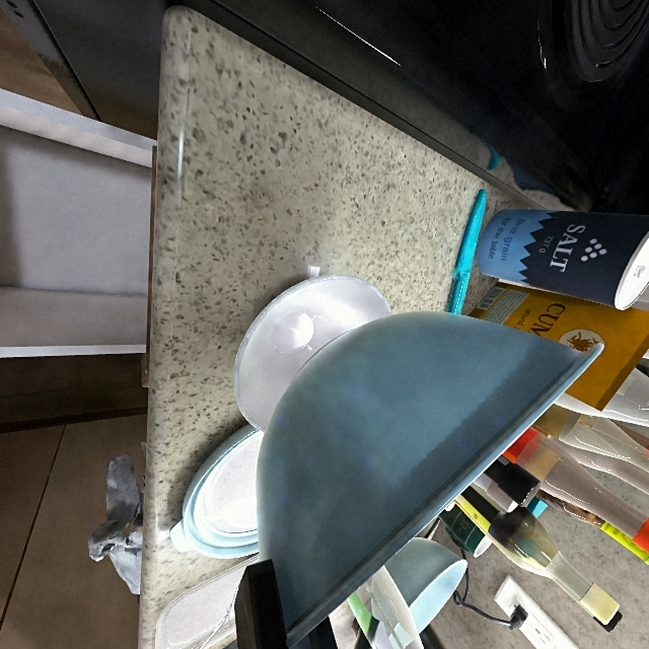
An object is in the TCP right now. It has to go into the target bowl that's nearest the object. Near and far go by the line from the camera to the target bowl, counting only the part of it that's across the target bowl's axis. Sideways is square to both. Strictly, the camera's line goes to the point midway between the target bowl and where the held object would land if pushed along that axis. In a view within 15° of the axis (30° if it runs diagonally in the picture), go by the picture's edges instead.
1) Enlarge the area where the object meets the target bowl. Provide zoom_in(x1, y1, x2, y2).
zoom_in(90, 180, 490, 580)
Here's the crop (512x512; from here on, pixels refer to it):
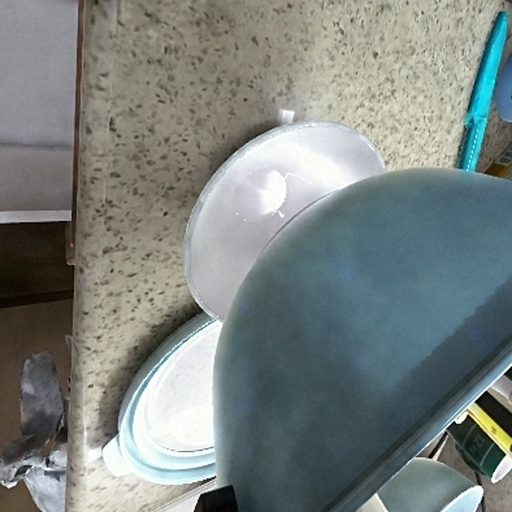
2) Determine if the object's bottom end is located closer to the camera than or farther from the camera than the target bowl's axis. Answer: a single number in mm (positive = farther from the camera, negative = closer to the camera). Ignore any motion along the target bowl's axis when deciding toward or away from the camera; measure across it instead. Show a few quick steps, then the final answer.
Leading end at (318,249), target bowl at (300,235)
Gap along the axis ≈ 21.8 mm
Pushed straight in, it lands at (297,228)
Its miss has a component of 6.5 px closer to the camera
Scale that way ≈ 1.31 px/mm
Offset = 6.5 / 1.31 = 5.0 mm
Final answer: -5.0
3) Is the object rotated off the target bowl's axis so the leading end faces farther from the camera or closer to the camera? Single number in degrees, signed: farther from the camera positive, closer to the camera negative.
-17
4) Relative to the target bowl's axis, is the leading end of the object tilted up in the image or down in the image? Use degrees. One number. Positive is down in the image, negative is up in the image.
-6
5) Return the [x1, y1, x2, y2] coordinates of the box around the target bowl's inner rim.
[191, 129, 382, 326]
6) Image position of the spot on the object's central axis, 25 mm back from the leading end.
(351,286)
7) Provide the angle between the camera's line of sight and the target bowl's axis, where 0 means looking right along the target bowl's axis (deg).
44
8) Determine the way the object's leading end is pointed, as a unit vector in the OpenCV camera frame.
[-0.57, -0.60, 0.57]
